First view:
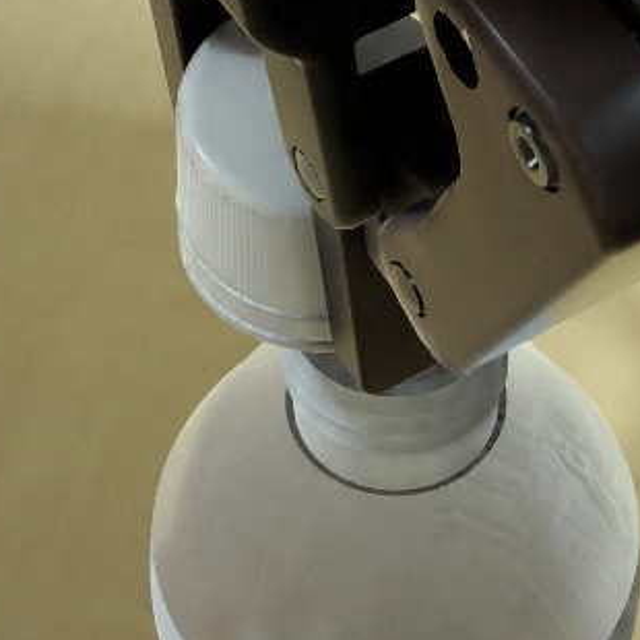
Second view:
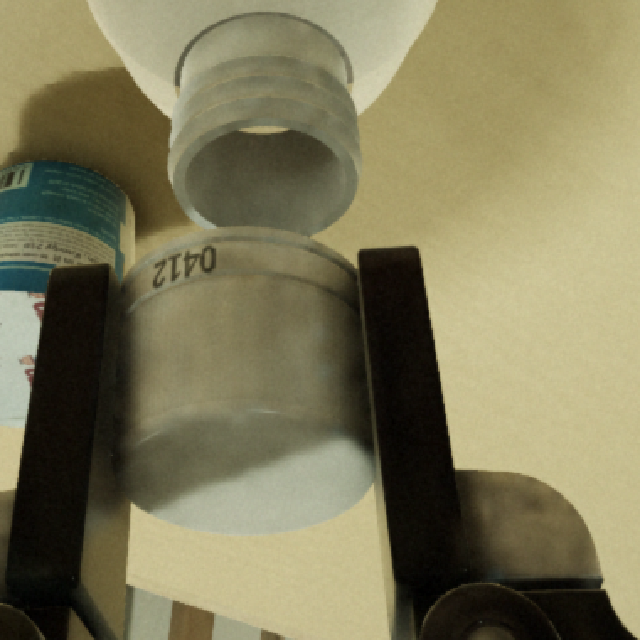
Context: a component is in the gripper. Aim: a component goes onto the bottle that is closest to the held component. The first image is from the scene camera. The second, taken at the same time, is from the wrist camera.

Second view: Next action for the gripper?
Shift the component 3 mm to the right and 7 mm nearer to the camera. Then guide it straight on.
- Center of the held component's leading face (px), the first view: (328, 228)
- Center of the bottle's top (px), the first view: (395, 304)
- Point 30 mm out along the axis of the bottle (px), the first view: (394, 146)
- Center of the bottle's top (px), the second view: (265, 185)
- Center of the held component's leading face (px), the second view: (243, 307)
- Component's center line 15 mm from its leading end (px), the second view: (243, 413)
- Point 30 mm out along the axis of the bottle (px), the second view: (268, 380)
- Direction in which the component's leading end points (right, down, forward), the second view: [0.02, -0.68, 0.73]
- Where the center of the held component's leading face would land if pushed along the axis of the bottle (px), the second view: (243, 217)
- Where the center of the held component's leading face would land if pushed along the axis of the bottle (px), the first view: (331, 305)
